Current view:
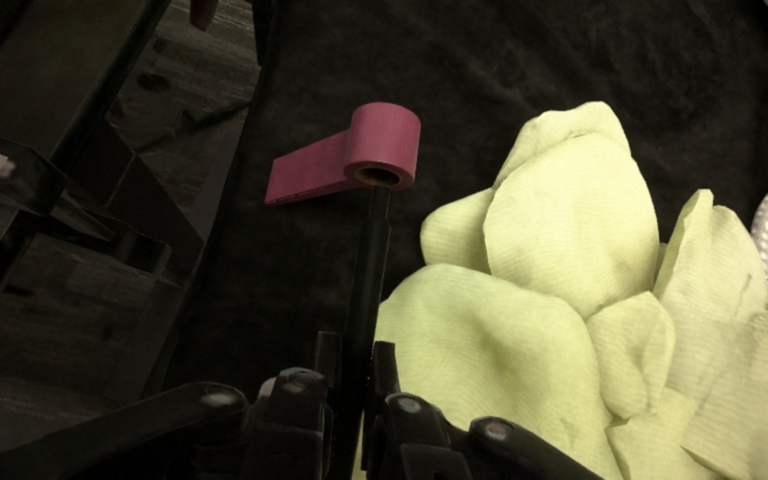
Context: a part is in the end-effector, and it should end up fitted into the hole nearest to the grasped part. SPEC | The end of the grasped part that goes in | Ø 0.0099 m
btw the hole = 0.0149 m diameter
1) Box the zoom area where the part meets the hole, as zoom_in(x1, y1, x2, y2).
zoom_in(290, 120, 450, 280)
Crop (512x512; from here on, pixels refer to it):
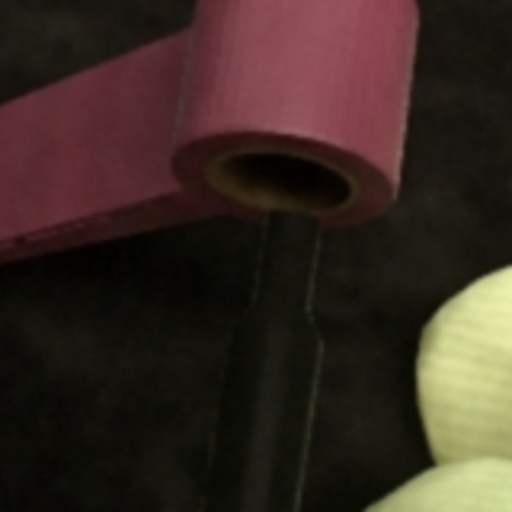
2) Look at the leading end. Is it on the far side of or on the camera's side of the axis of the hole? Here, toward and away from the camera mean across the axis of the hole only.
Camera's side
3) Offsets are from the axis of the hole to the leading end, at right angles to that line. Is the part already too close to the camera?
Yes
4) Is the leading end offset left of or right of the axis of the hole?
Right
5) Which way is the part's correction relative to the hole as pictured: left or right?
Left
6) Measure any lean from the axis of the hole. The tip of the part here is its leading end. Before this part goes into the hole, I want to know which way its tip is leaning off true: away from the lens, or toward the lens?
Toward the lens
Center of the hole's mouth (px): (282, 183)
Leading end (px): (294, 217)
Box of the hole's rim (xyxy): [214, 152, 351, 211]
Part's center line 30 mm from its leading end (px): (251, 496)
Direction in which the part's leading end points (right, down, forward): [0.15, -0.98, 0.14]
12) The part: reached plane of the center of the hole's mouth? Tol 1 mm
No
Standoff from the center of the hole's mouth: 4.6 mm
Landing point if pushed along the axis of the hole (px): (300, 178)
